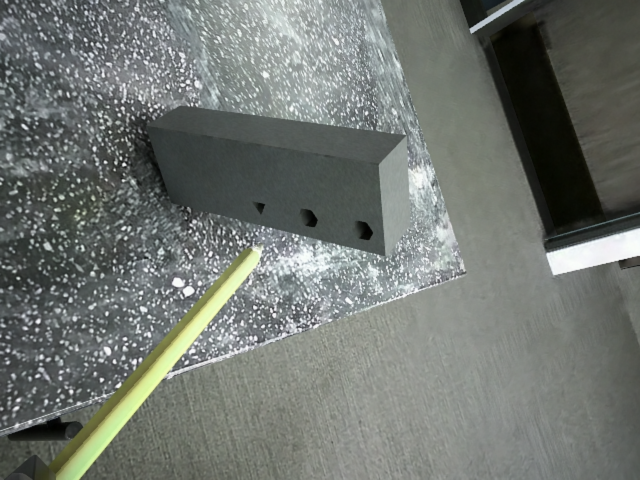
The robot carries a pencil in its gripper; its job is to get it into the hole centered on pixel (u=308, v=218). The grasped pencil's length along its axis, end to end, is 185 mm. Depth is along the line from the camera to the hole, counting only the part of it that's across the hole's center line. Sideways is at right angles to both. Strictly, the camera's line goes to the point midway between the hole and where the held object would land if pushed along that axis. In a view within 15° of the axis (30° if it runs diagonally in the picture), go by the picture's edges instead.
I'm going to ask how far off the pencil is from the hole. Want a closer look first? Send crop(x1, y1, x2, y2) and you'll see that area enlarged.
crop(200, 160, 340, 300)
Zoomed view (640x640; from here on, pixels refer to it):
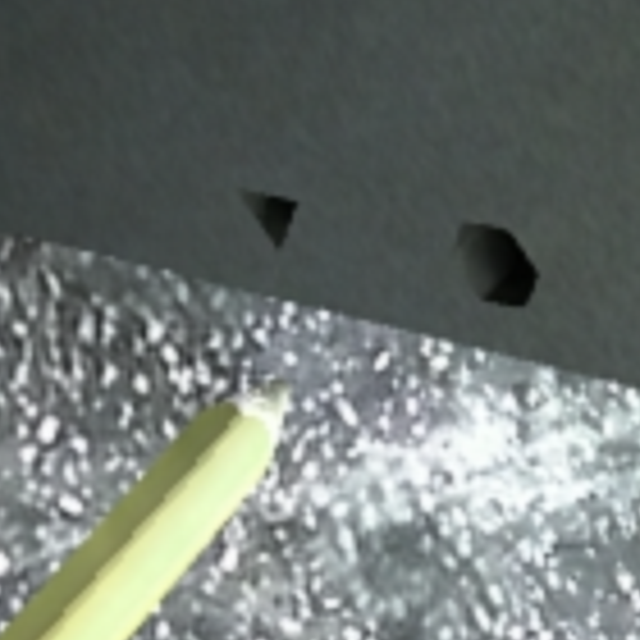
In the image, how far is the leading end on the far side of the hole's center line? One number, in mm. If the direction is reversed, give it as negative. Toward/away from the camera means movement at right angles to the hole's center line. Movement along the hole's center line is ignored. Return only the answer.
8.6
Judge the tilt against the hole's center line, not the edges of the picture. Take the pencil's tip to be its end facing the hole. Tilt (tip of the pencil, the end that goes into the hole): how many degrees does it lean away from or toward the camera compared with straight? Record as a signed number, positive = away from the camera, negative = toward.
15.4°
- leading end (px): (280, 386)
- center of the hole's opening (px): (494, 265)
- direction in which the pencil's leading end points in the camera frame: [0.32, -0.46, 0.83]
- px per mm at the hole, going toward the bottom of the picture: 10.3
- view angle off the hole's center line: 48.1°
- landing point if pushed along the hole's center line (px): (410, 261)
